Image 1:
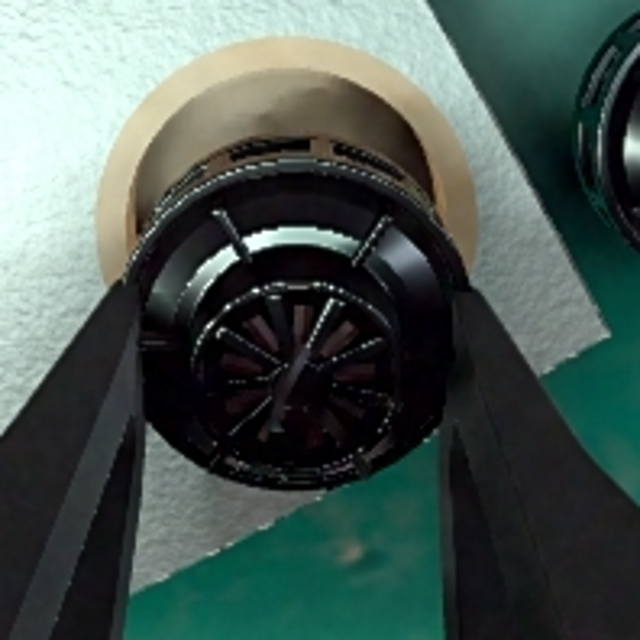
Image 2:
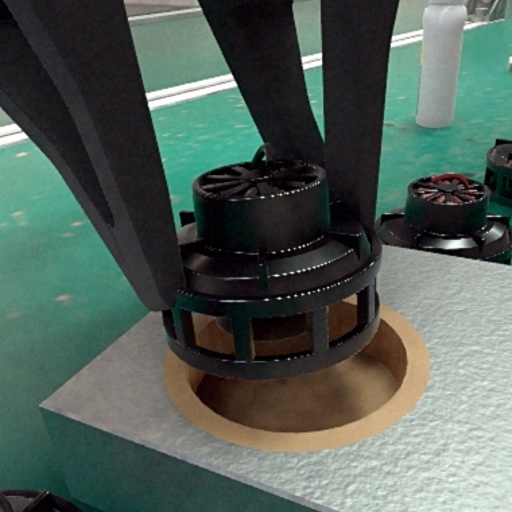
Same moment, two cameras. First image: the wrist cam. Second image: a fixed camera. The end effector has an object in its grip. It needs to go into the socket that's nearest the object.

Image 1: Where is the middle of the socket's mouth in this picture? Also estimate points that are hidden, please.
[286, 230]
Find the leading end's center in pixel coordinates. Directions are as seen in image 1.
[294, 289]
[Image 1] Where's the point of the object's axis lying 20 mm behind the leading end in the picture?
[296, 357]
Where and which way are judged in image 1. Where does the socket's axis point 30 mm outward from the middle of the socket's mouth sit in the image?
[293, 302]
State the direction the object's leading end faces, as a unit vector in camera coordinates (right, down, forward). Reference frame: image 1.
[0.05, -0.22, 0.97]
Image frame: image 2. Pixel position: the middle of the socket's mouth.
[295, 352]
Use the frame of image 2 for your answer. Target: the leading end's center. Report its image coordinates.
[271, 317]
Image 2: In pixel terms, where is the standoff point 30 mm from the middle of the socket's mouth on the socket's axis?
[289, 193]
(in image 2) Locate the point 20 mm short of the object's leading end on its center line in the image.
[262, 212]
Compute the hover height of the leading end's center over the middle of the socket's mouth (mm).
4.6
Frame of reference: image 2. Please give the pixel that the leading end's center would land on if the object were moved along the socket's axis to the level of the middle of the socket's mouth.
[273, 338]
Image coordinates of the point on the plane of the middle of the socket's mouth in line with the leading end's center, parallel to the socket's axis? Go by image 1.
[292, 279]
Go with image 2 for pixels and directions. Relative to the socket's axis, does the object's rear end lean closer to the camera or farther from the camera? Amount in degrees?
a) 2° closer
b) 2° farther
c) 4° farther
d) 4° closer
c
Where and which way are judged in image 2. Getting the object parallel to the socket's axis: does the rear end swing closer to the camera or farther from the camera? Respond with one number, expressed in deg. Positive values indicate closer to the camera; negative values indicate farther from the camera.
4
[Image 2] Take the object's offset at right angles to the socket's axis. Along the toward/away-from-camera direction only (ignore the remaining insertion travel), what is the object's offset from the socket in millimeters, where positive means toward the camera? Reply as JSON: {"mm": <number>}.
{"mm": -4.8}
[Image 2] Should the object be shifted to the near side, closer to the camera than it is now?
Yes
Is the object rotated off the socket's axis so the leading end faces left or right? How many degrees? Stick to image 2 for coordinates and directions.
2° right
